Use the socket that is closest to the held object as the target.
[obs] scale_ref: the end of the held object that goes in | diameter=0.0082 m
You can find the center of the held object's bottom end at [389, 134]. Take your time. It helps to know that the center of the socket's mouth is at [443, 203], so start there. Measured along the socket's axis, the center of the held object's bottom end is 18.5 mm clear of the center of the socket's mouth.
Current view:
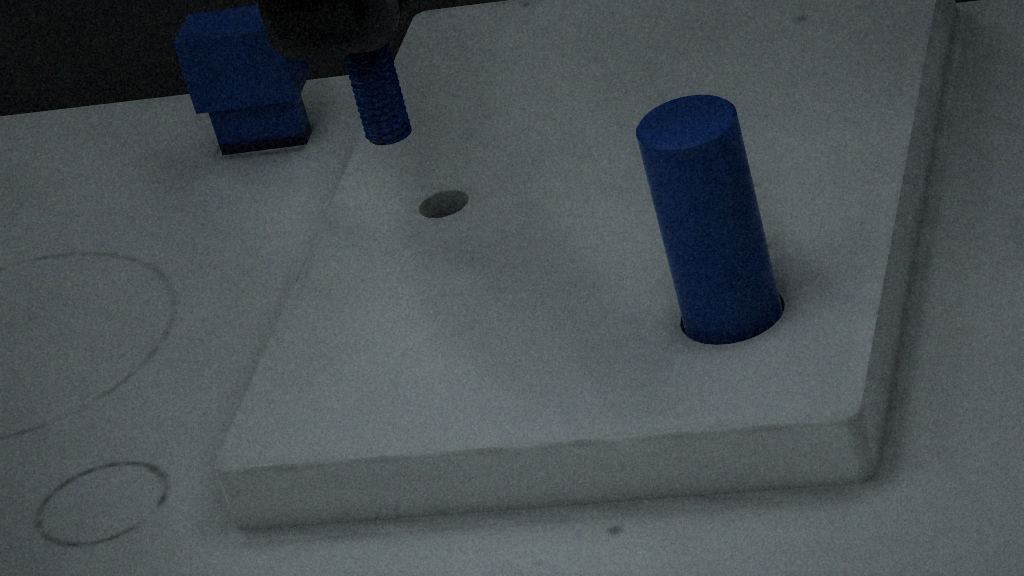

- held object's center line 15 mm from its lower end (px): [367, 58]
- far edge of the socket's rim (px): [439, 191]
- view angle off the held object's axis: 63 degrees
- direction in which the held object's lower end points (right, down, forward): [0.23, 0.83, 0.51]
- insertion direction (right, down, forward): [0.24, 0.83, 0.51]
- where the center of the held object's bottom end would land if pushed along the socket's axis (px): [416, 223]
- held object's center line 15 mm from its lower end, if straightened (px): [366, 59]

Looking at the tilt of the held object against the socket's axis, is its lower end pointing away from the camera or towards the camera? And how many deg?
0 degrees

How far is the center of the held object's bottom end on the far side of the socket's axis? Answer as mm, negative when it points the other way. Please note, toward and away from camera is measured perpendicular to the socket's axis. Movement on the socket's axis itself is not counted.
-4.3

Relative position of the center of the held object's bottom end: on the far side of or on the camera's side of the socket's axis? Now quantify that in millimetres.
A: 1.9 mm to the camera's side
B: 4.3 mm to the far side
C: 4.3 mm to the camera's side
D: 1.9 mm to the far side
C
